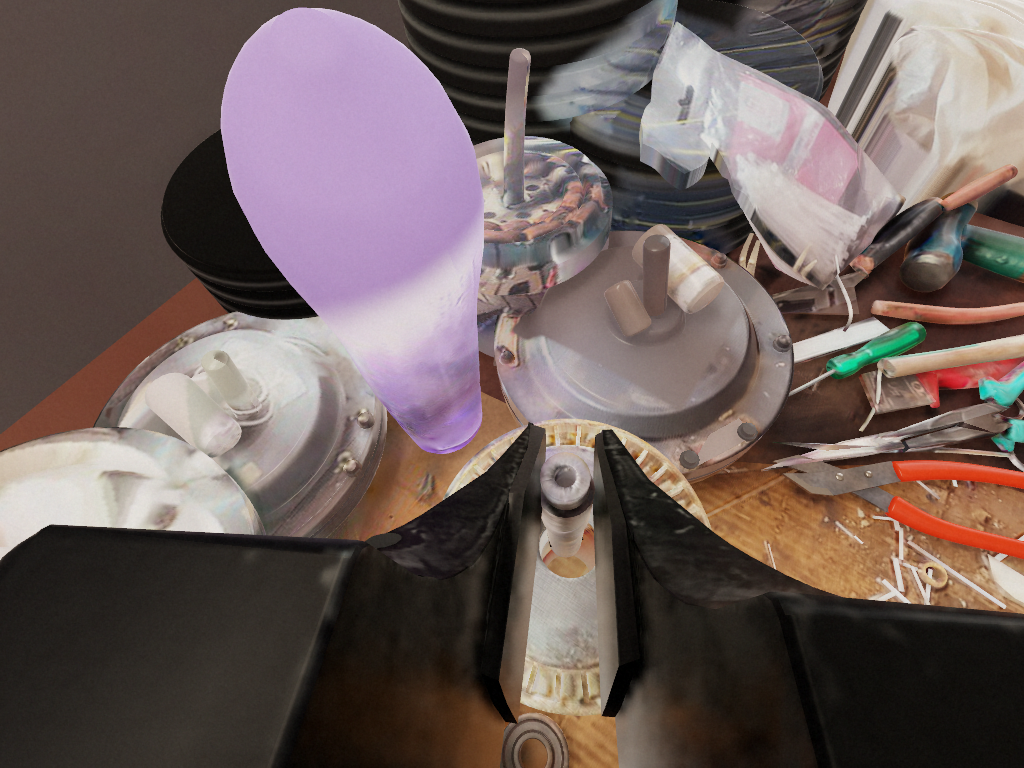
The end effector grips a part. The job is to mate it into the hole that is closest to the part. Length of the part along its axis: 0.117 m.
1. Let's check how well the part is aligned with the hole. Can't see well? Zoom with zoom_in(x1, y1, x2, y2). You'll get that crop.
zoom_in(470, 450, 620, 600)
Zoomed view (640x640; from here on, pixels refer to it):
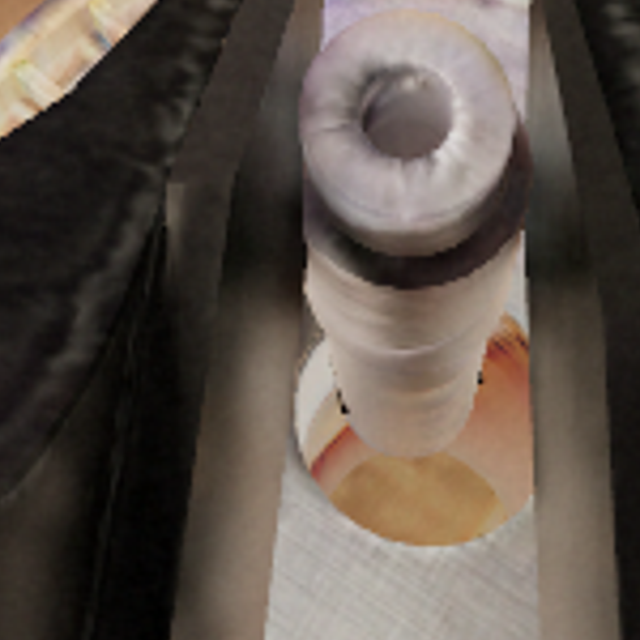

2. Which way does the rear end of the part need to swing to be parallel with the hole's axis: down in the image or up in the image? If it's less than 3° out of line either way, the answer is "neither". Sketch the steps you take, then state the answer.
Leading end at (406, 388)
50 mm back along its center line: (406, 309)
If it were straight, that would be at (410, 251)
The difference has a component of 57.8 px down in the image
At about 11.88 px/mm, that's 57.8 / 11.88 = 4.9 mm
Its rear end leans asin(4.9 / 50) = 6° that way, so its leading end points up in the image
Answer: Up

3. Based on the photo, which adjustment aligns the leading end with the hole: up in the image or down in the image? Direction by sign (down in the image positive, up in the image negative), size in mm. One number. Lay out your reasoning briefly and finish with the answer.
Leading end at (406, 388), hole at (424, 409)
Gap along the axis ≈ 1.7 mm
Pushed straight in, it lands at (406, 392)
Its miss has a component of 17.1 px up in the image
Scale that way ≈ 9.78 px/mm
Offset = 17.1 / 9.78 = 1.7 mm
Answer: 1.7

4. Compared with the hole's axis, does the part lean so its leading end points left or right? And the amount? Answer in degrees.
Right, 1°
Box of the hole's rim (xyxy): [294, 279, 557, 546]
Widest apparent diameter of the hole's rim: 272 px
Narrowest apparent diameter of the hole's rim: 260 px
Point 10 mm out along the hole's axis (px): (426, 386)
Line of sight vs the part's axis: 7°
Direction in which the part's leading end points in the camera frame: [0.10, 0.41, 0.91]
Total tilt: 6°
